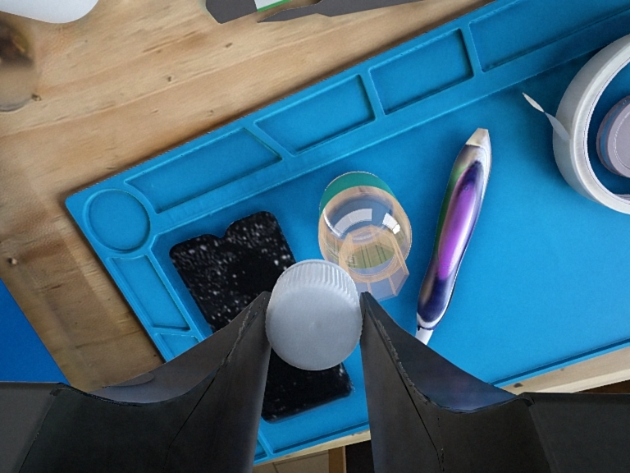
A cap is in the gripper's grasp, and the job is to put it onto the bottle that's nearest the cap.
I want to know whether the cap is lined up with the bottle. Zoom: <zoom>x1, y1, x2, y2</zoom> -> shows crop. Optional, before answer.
<zoom>140, 120, 460, 440</zoom>
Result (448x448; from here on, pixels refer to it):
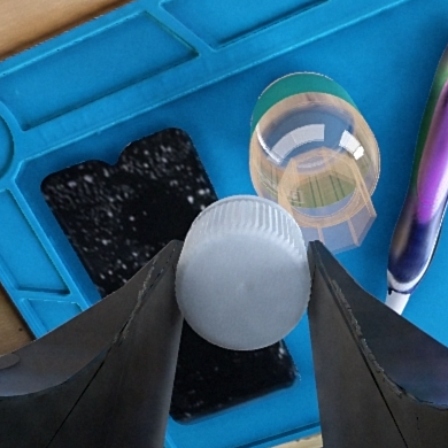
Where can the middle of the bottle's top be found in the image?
(327, 215)
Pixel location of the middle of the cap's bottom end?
(244, 252)
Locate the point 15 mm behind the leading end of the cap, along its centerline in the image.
(243, 276)
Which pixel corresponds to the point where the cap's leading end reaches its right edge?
(304, 246)
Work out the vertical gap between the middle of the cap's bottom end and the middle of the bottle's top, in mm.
9.8
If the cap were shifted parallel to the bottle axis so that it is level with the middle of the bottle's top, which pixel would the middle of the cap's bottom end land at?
(245, 235)
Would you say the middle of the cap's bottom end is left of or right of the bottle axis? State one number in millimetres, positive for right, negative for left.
-23.2
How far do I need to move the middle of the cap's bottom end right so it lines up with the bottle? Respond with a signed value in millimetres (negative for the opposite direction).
+23.2
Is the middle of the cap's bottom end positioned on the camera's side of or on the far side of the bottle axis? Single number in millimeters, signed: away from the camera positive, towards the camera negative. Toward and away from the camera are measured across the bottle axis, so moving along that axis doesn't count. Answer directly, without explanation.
+3.9
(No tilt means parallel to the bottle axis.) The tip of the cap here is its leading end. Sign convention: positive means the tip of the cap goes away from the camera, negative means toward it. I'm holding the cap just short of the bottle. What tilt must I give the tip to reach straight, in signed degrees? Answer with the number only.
-6
